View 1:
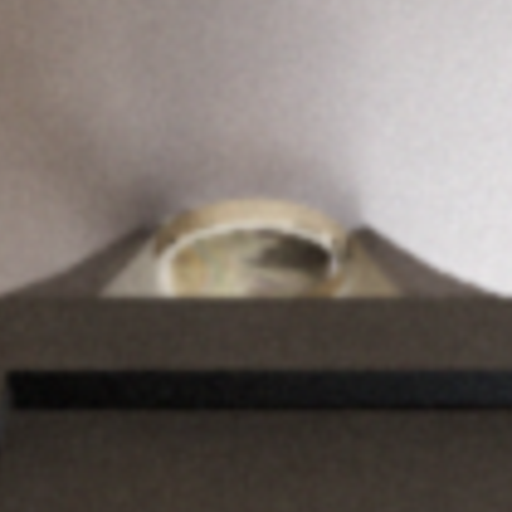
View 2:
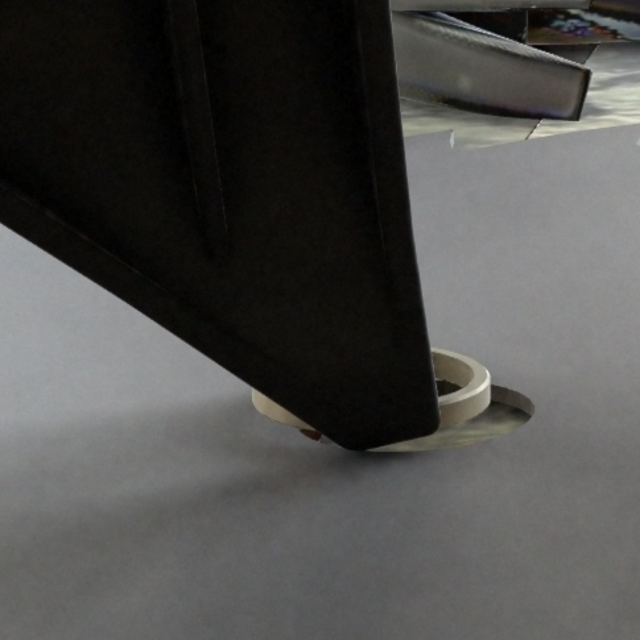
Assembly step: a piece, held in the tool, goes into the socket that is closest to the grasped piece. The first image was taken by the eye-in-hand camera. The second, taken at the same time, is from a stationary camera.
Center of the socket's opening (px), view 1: (232, 266)
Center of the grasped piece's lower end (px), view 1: (253, 257)
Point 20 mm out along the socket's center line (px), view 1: (230, 406)
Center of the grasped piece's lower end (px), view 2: (371, 400)
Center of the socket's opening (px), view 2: (415, 415)
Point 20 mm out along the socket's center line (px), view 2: (405, 264)
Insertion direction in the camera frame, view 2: [0.07, 0.97, 0.25]
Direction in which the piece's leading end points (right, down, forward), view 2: [0.01, 0.97, 0.25]
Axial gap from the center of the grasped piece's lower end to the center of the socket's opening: 1.6 mm
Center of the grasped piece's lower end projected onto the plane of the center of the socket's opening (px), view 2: (372, 412)
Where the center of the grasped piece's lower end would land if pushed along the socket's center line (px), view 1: (253, 246)
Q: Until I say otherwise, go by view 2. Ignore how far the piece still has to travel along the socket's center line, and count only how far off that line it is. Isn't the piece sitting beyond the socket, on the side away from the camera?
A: Yes
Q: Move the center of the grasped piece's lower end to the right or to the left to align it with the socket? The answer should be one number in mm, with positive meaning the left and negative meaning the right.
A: -5.5
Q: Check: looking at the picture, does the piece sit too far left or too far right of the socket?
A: Too far left
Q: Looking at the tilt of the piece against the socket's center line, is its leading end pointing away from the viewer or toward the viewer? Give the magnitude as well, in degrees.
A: 0 degrees
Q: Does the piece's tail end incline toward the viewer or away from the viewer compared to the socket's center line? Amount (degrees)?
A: 0 degrees
